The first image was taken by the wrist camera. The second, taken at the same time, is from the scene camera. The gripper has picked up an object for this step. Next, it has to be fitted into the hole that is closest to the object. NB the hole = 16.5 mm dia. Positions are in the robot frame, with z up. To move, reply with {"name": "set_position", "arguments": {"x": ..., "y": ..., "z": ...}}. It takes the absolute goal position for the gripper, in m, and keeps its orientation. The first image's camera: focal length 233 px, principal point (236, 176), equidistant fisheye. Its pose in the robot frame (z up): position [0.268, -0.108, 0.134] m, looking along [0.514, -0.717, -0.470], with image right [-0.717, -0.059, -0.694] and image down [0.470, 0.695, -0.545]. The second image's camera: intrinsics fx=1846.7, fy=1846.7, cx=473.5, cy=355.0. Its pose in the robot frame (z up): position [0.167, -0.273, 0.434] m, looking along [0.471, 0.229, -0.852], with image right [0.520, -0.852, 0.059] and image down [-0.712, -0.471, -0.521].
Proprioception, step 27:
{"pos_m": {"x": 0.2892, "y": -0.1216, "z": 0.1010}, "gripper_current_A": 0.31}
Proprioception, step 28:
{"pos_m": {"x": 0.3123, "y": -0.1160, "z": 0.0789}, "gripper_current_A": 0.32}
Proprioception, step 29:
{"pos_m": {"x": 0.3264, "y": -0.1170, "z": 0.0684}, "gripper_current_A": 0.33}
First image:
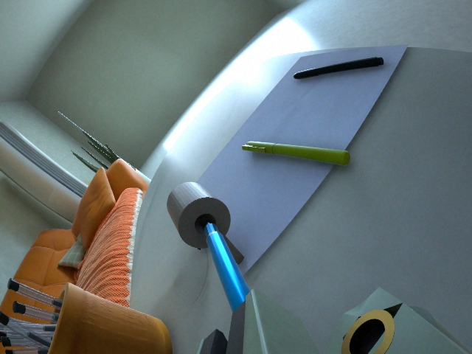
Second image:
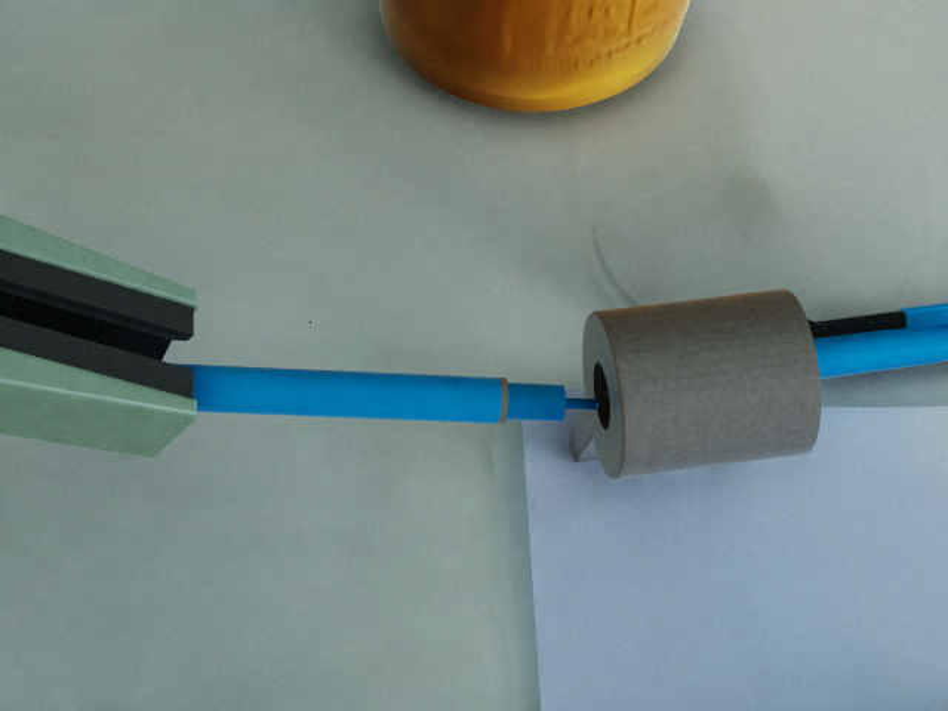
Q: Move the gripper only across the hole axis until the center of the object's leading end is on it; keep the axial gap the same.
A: {"name": "set_position", "arguments": {"x": 0.3277, "y": -0.1158, "z": 0.0694}}
